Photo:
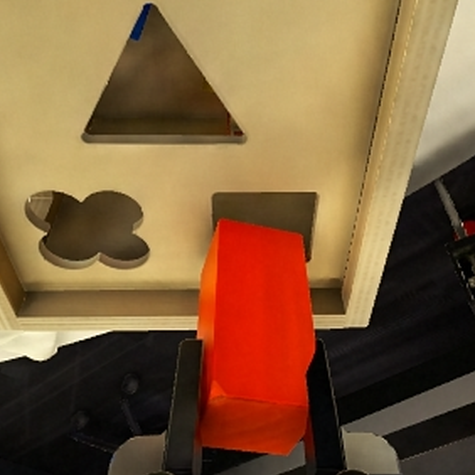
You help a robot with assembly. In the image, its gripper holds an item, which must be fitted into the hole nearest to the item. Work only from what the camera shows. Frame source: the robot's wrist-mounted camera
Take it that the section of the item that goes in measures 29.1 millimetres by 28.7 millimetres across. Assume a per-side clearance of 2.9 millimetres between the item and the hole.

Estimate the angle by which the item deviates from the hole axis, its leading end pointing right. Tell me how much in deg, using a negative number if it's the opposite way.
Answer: -0.3

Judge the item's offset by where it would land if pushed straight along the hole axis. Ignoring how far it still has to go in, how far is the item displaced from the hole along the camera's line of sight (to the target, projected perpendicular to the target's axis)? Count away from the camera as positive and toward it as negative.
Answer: +6.8 mm

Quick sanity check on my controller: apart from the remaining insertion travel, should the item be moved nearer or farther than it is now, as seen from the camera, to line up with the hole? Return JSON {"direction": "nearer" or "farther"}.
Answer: {"direction": "nearer"}

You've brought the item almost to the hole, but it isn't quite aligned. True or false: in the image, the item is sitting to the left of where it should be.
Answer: True

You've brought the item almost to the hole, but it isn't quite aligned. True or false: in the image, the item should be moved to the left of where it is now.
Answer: False

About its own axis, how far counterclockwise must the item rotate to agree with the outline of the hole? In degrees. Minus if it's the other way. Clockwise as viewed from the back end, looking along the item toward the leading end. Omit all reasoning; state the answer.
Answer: 15.4

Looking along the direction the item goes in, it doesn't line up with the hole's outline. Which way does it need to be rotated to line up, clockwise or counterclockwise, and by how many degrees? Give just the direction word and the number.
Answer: counterclockwise 15.4

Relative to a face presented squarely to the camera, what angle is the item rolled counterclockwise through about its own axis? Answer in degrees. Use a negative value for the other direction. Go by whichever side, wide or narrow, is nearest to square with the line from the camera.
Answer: -16.9
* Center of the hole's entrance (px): [264, 230]
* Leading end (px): [250, 253]
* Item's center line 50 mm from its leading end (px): [253, 391]
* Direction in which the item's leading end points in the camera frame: [-0.02, -0.65, 0.76]
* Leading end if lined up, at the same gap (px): [264, 239]
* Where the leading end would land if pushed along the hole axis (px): [249, 243]
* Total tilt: 0.5°
